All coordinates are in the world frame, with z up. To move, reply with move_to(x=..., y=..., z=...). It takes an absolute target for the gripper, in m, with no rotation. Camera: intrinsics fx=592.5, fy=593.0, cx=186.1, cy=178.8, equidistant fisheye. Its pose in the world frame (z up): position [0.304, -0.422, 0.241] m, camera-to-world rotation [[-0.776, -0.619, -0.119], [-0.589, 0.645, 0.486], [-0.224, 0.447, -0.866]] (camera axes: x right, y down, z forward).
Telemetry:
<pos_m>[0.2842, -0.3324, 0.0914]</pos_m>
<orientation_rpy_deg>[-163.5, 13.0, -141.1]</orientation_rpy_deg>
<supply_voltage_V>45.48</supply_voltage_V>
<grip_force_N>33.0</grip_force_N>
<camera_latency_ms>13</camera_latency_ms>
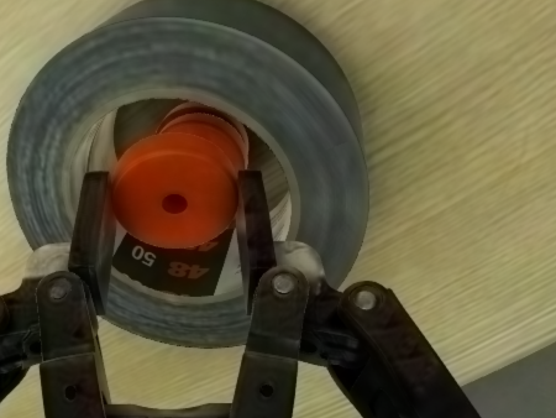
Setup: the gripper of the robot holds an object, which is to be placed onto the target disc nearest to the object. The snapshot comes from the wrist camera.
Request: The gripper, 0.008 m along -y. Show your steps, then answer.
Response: Now at [0.2842, -0.3324, 0.0914]
Move by [0.0000, -0.0080, 0.0000]
x: 0.2842 + 0.0000 = 0.2842
y: -0.3324 - 0.0080 = -0.3404
z: 0.0914 + 0.0000 = 0.0914
So: move_to(x=0.2842, y=-0.3404, z=0.0914)
